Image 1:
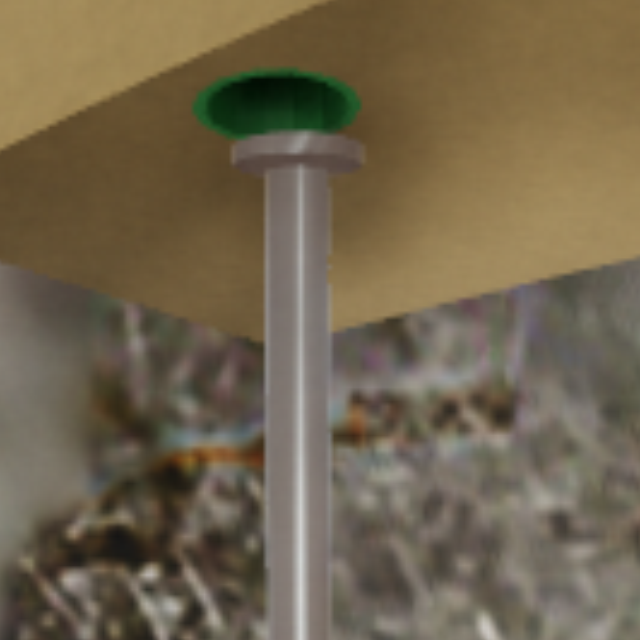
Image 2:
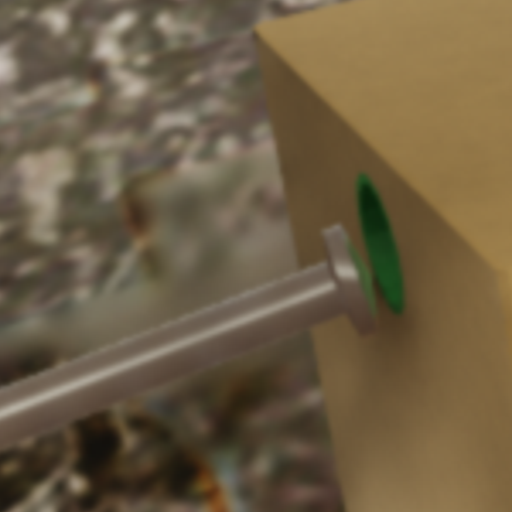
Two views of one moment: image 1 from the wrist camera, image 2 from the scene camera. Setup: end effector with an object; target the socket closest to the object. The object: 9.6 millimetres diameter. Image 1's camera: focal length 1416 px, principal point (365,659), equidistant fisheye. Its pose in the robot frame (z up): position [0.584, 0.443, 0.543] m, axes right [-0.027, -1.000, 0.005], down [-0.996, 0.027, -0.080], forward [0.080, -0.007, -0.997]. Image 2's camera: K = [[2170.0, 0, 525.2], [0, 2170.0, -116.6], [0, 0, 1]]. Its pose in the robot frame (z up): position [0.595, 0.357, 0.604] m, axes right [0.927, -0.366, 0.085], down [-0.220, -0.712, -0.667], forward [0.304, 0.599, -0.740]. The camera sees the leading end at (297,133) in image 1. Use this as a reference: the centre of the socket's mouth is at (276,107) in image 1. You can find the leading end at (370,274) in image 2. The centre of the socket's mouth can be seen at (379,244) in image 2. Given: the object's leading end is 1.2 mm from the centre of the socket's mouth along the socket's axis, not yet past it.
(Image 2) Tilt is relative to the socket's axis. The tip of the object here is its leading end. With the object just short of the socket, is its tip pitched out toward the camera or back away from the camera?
Out toward the camera

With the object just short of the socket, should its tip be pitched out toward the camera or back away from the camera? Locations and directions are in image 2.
Back away from the camera

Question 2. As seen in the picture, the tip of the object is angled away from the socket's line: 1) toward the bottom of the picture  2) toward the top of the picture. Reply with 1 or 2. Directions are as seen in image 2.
2

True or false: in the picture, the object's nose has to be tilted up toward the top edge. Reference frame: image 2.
False

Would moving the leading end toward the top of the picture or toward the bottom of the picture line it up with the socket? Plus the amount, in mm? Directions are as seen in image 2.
up, 2 mm
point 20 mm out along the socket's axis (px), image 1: (279,366)
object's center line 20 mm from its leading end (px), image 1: (297,400)
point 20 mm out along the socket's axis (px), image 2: (144,311)
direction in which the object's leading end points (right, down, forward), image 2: [0.93, -0.35, 0.12]
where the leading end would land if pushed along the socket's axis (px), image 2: (384,270)
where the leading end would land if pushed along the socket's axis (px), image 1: (297,118)

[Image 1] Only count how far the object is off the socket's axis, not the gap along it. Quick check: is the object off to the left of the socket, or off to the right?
It's off to the right.
